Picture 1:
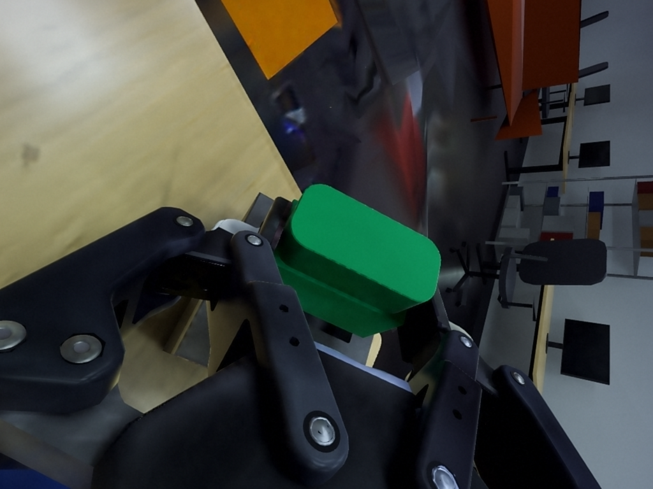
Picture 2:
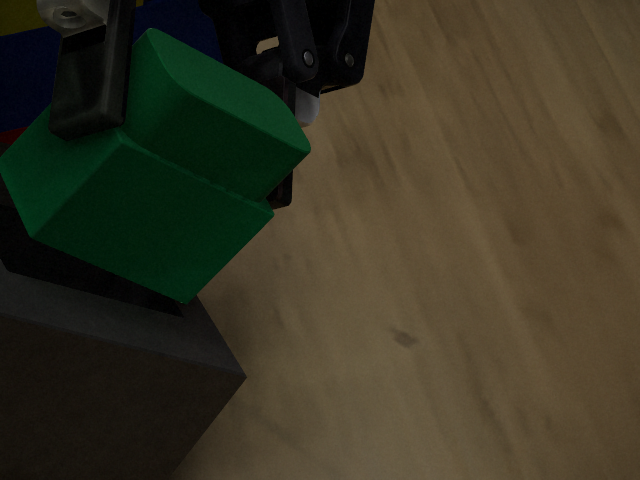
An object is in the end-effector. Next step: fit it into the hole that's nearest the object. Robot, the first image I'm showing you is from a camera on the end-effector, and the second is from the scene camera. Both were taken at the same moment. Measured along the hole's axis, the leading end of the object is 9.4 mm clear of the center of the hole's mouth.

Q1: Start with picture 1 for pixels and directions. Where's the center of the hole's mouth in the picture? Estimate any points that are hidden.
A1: (307, 290)
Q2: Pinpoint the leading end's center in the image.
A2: (318, 285)
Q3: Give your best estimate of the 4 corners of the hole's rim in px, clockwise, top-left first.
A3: (265, 235), (366, 288), (349, 343), (238, 292)
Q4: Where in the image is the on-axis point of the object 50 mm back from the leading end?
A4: (361, 249)
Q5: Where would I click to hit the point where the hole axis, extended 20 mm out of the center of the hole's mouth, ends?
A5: (323, 283)
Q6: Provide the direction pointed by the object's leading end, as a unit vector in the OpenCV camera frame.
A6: [-0.34, 0.38, 0.86]
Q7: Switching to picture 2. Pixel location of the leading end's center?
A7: (92, 234)
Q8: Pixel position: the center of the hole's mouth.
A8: (76, 257)
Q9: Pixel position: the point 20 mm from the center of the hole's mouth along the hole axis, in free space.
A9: (115, 204)
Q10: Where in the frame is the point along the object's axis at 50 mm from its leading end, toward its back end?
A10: (211, 111)
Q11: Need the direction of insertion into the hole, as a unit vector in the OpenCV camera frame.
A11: [-0.57, 0.74, 0.35]
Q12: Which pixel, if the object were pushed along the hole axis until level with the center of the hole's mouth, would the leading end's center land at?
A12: (74, 259)
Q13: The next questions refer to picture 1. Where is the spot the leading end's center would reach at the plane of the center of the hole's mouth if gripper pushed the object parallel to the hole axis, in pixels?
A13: (311, 288)
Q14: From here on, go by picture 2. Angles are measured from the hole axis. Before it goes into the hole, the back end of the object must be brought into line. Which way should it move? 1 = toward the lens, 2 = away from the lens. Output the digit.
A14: 1
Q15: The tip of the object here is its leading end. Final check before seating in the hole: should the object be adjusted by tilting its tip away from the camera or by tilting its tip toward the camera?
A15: It should be adjusted by tilting its tip 2° away from the camera.
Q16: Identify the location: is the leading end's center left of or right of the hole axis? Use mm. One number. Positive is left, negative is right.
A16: 0
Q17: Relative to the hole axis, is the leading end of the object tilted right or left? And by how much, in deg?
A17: Left, 7°
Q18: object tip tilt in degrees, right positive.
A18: -7
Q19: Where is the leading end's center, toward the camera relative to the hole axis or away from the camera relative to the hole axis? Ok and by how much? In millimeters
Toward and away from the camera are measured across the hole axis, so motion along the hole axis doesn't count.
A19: Toward, 2 mm
